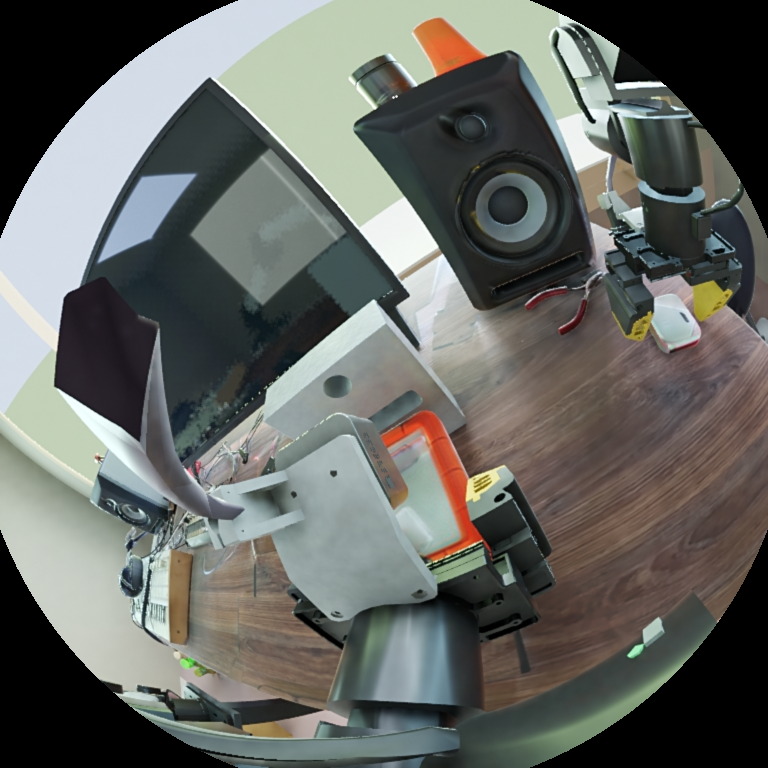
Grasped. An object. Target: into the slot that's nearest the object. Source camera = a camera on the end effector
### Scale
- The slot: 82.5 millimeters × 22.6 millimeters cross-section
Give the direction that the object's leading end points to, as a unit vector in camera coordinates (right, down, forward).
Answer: [-0.22, -0.63, 0.75]
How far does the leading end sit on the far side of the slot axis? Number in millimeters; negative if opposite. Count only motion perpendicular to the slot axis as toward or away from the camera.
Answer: 5.6
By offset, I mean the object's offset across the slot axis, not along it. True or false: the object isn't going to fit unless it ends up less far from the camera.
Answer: True
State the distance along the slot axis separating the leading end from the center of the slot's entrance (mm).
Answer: 14.2
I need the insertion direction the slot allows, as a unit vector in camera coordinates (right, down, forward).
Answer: [-0.22, -0.62, 0.75]
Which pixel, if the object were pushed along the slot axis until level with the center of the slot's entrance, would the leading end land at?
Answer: (390, 422)
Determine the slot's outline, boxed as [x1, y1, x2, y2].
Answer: [337, 388, 424, 449]
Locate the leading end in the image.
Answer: (394, 434)
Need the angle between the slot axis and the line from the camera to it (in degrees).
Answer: 48
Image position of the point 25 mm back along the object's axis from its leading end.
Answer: (401, 457)
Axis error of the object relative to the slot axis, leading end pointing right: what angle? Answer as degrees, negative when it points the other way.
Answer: 0
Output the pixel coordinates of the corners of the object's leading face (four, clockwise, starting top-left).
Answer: (357, 448), (421, 407), (431, 418), (369, 456)
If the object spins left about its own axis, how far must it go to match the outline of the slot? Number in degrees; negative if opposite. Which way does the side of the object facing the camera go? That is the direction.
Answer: 1
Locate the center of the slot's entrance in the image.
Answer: (380, 421)
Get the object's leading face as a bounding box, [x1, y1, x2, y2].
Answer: [357, 407, 431, 456]
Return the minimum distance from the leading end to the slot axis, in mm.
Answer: 9.9
